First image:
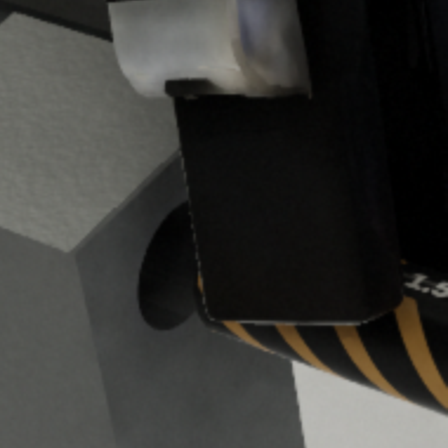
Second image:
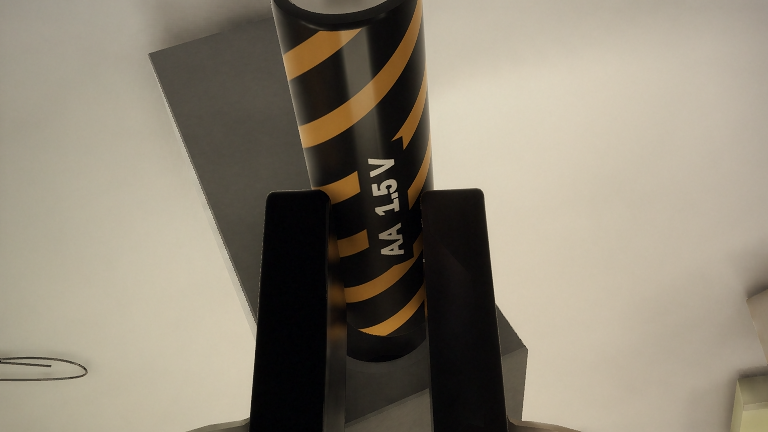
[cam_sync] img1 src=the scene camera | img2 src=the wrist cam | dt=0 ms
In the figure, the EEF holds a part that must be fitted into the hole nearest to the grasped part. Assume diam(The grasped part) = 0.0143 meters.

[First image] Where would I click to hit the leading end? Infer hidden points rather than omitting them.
(227, 269)
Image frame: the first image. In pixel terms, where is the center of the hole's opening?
(180, 264)
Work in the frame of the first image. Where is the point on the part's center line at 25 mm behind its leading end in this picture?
(421, 336)
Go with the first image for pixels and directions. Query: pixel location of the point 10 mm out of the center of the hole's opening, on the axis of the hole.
(252, 291)
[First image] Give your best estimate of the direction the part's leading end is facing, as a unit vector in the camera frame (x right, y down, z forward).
[-0.70, -0.28, 0.66]
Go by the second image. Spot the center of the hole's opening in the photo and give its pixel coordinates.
(378, 316)
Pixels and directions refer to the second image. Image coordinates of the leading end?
(388, 296)
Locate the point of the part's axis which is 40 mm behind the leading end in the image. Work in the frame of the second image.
(354, 56)
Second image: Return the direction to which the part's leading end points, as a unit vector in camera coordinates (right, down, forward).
[0.09, 0.68, 0.73]
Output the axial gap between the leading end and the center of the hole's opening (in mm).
8 mm
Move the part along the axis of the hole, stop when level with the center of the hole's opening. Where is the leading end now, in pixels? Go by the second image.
(392, 329)
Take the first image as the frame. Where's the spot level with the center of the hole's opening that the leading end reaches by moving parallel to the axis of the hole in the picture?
(172, 249)
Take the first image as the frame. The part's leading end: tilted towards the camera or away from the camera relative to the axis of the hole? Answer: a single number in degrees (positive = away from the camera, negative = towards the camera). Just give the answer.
0
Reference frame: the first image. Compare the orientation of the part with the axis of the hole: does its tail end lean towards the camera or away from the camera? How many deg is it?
0 degrees
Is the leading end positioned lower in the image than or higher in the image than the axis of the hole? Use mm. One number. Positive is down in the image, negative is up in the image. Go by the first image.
-1
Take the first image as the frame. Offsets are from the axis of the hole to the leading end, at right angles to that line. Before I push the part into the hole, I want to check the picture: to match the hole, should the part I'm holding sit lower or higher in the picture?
lower
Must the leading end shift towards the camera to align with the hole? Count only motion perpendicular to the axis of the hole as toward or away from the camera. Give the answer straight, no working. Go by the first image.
No
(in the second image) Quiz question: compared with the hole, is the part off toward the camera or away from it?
Toward it
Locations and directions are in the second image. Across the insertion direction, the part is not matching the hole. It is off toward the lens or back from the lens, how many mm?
Toward the lens, 3 mm.
